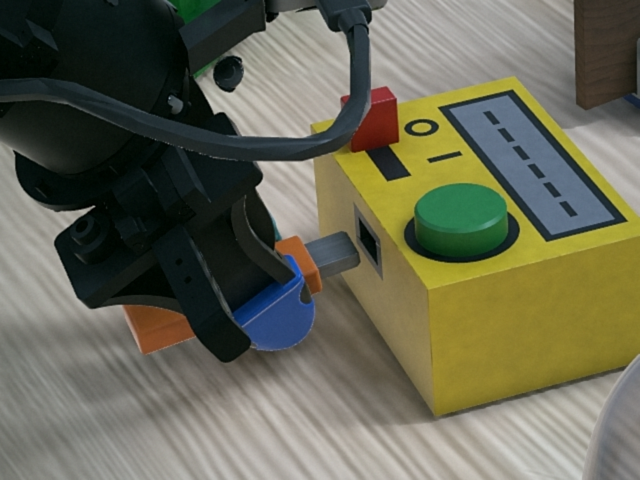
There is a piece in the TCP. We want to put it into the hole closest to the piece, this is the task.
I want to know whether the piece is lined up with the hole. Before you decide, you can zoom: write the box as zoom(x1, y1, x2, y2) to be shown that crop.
zoom(260, 180, 390, 310)
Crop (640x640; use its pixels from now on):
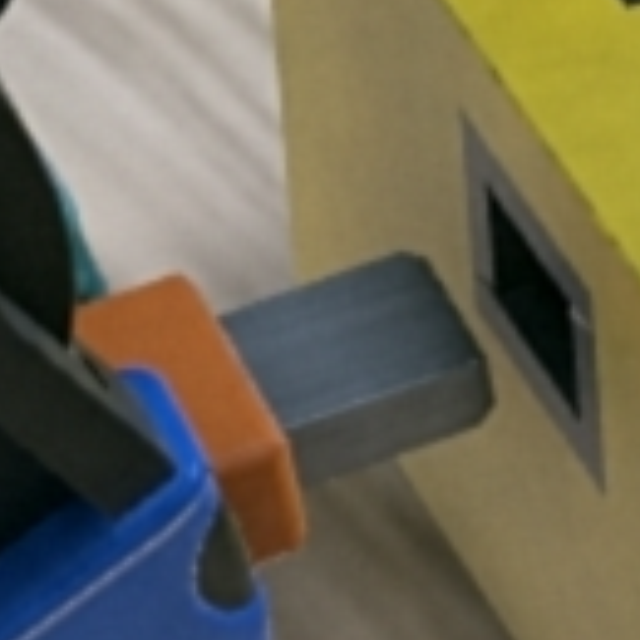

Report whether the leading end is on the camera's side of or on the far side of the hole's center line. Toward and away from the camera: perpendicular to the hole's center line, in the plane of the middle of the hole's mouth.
far side

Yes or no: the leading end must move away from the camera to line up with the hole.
no

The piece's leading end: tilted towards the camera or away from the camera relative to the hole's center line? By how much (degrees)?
towards, 4.6 degrees

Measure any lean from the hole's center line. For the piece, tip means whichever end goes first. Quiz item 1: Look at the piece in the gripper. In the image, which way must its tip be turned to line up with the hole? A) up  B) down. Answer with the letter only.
B

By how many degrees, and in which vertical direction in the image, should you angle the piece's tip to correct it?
5.6° down

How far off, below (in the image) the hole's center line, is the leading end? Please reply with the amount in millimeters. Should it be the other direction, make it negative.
1

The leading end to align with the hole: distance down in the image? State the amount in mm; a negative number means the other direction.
-1
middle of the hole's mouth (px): x=532, y=301
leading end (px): x=462, y=330
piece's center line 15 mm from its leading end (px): x=236, y=411
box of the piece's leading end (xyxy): [421, 239, 504, 421]
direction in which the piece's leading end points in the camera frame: [0.93, -0.33, 0.16]
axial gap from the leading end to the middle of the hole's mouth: 4 mm
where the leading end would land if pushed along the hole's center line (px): x=517, y=316
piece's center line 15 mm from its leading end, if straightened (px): x=233, y=387
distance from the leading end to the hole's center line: 5 mm
